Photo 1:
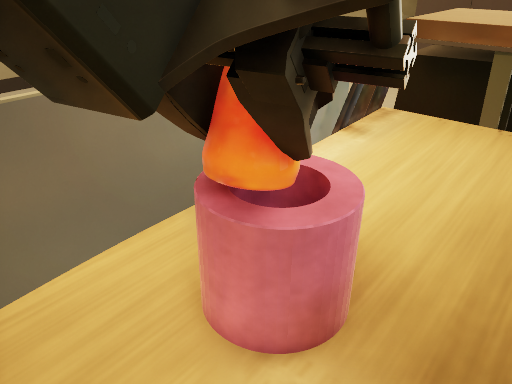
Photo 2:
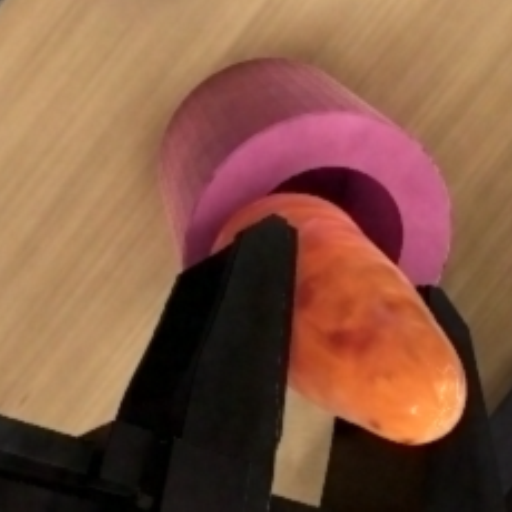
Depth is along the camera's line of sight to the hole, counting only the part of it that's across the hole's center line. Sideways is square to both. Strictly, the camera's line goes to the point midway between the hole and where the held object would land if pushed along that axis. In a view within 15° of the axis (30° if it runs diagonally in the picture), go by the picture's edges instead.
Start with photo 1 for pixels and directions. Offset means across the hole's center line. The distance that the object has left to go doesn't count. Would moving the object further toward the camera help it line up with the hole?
No
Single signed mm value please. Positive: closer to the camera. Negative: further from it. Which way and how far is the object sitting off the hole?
2.3
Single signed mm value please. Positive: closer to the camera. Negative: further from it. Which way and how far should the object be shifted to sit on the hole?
-2.3
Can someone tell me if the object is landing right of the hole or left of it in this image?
It's landing left of it.
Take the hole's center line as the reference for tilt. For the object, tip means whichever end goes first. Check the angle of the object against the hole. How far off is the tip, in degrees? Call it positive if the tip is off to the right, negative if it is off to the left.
-6°
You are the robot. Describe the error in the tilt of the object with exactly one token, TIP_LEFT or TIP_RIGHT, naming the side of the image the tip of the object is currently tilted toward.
TIP_LEFT
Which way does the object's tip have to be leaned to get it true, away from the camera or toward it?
Away
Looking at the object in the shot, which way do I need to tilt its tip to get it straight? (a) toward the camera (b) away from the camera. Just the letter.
b
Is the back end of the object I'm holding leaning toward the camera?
No.
